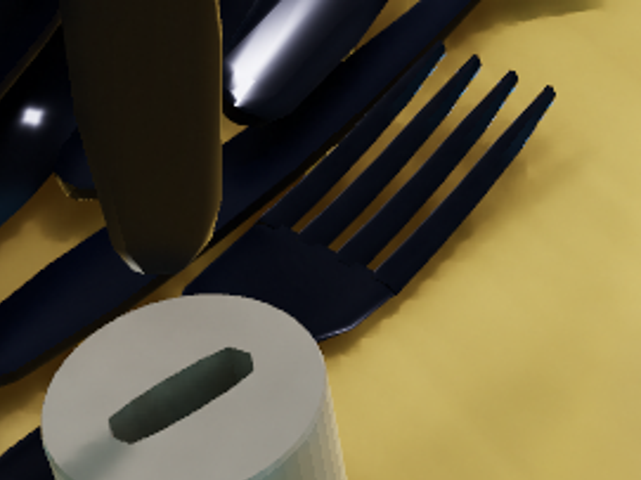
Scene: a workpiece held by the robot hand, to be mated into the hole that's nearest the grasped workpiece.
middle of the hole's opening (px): (180, 394)

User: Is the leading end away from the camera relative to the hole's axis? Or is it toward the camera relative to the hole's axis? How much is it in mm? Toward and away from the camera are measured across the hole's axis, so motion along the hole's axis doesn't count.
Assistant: away, 2.8 mm

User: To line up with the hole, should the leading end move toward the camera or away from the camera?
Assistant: toward
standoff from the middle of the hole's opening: 12.7 mm
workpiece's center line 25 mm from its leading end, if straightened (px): (111, 9)

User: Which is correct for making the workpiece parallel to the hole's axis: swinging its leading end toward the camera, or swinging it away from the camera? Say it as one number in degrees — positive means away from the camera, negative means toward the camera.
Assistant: -6.1

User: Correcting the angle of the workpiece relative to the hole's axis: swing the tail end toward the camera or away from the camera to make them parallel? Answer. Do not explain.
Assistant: away

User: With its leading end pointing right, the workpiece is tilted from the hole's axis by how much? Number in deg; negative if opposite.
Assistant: -3.6

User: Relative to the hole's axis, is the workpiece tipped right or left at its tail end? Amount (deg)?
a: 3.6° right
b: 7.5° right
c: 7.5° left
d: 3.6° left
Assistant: a
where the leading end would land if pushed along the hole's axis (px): (201, 367)
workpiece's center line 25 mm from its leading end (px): (136, 25)
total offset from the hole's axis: 3.8 mm
